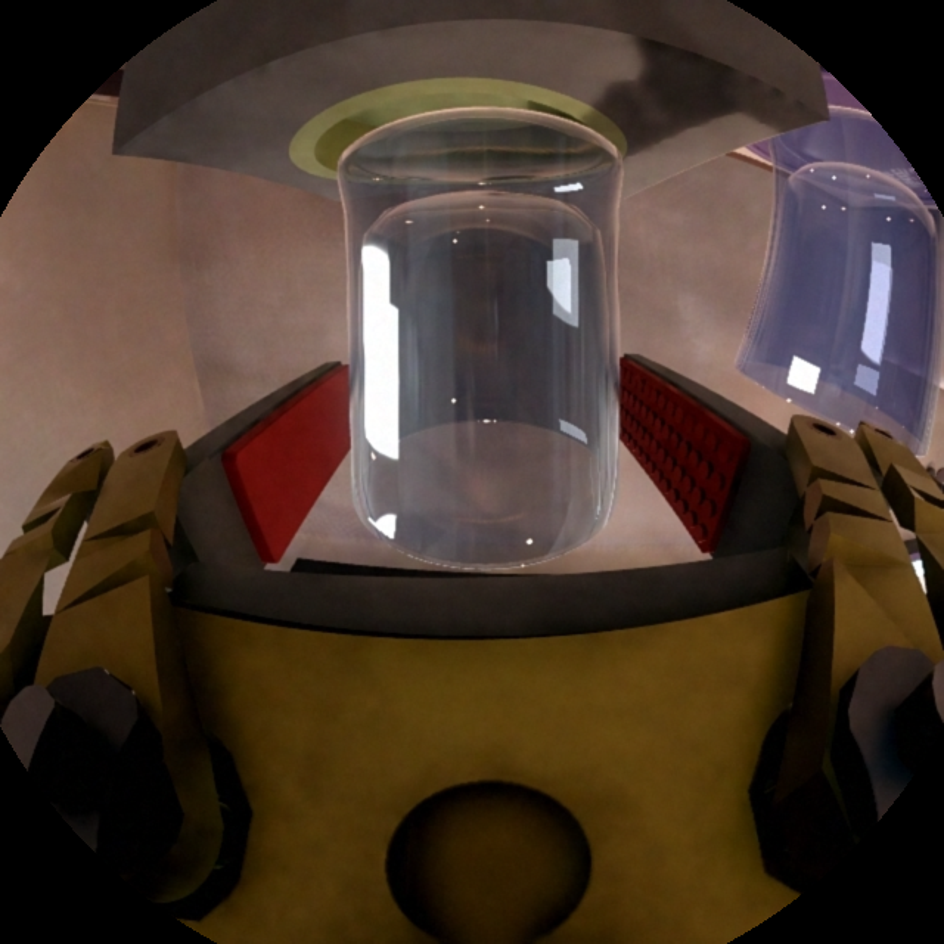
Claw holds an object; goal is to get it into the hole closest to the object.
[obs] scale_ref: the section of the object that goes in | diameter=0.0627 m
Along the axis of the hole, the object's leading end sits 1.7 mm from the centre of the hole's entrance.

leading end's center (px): (480, 155)
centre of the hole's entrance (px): (458, 150)
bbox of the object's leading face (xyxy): [339, 102, 620, 183]
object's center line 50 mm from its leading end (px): (484, 356)
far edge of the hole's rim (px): (461, 181)
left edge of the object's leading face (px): (346, 168)
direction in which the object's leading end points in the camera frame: [-0.02, -0.85, -0.52]
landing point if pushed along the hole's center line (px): (480, 149)
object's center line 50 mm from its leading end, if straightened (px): (480, 357)

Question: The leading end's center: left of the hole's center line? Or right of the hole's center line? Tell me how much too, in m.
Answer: right, 0.005 m

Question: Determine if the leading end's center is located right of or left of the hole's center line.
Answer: right

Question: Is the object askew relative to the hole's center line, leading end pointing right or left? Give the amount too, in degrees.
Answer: left, 1 degree

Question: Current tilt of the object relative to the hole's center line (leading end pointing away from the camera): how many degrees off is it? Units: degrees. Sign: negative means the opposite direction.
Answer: 0
